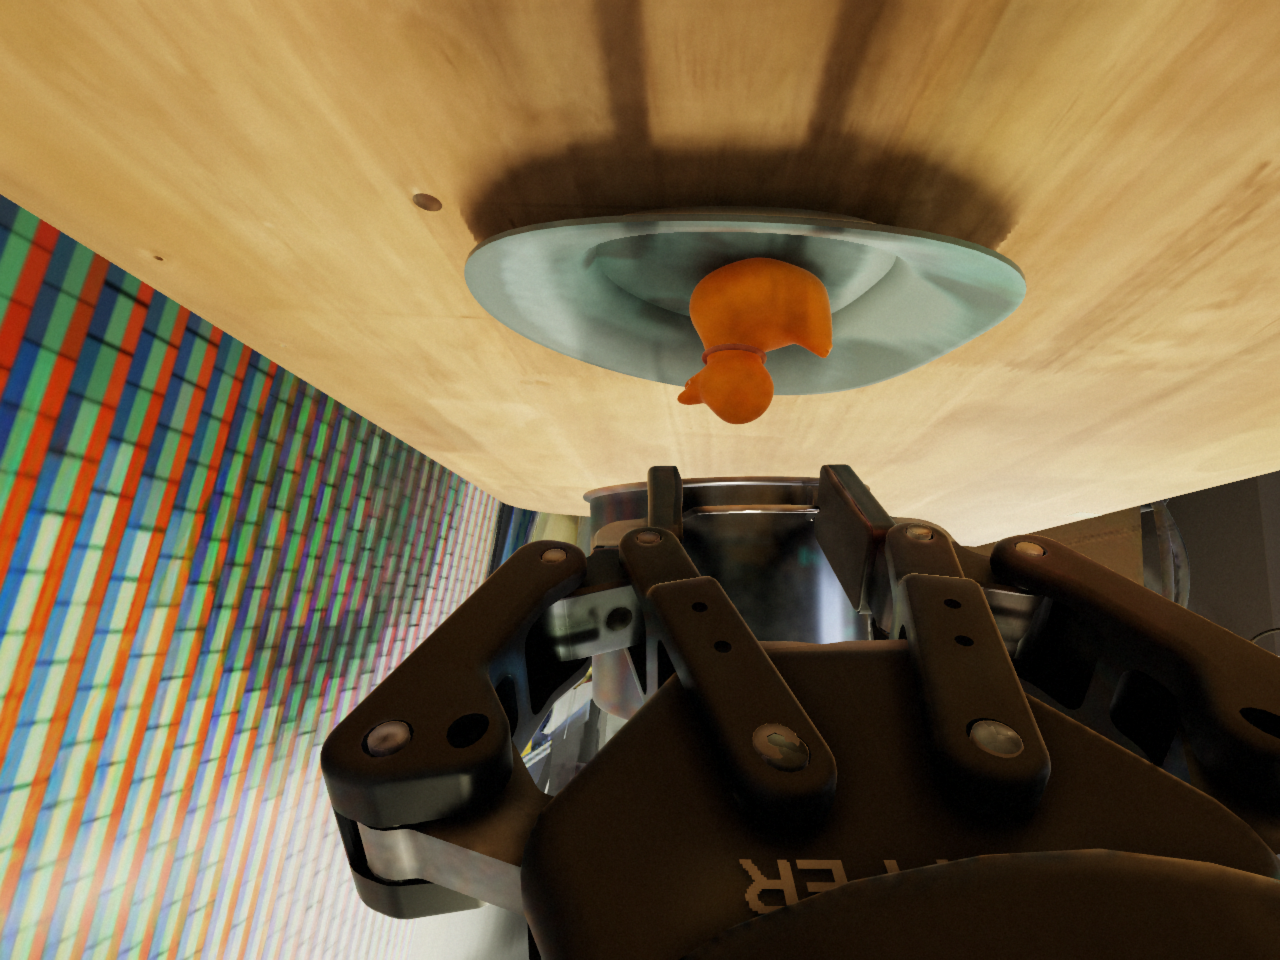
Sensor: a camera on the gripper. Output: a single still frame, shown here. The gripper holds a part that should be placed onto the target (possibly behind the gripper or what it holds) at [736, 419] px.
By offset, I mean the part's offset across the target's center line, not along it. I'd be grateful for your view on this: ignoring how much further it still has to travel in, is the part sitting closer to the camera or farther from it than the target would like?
farther

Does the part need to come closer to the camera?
Yes.

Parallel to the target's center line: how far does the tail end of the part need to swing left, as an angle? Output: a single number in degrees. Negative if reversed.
5

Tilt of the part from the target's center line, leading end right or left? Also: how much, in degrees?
5° left

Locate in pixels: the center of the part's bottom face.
(722, 492)

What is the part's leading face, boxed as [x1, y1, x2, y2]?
[582, 474, 869, 504]

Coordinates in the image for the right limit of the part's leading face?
(867, 488)

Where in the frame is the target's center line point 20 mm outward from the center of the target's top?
(733, 477)

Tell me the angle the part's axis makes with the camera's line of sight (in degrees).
84

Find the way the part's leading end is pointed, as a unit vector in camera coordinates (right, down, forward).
[-0.02, -0.99, 0.12]

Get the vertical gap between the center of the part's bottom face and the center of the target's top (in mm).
23.0

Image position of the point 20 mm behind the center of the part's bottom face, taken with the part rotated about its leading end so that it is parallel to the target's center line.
(718, 550)

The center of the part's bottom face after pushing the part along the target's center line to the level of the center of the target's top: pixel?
(726, 428)

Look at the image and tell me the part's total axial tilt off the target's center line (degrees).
8
